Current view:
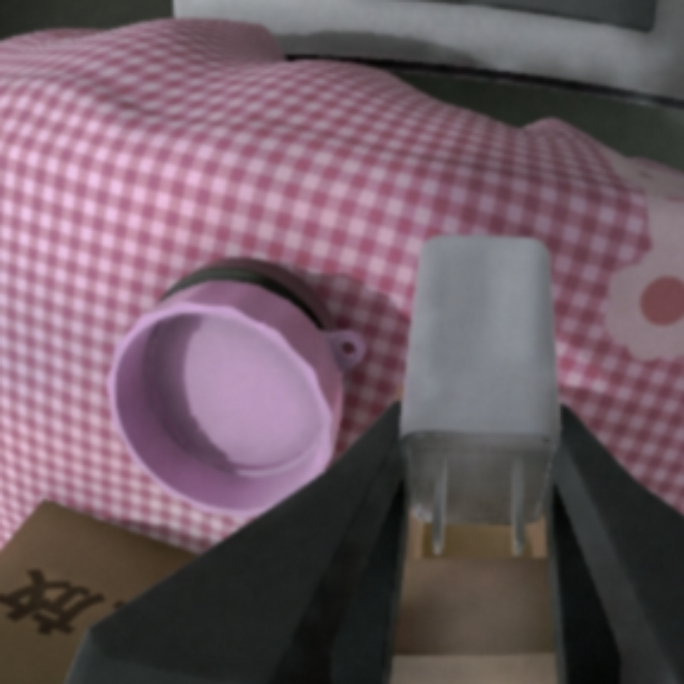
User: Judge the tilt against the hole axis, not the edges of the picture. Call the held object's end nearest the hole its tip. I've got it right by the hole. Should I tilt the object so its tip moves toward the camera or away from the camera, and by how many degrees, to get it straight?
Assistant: Tip toward the camera, 30°

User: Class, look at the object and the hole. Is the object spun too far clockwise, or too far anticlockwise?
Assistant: clockwise

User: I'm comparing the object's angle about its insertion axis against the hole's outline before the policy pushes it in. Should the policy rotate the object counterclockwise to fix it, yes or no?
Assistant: Yes.
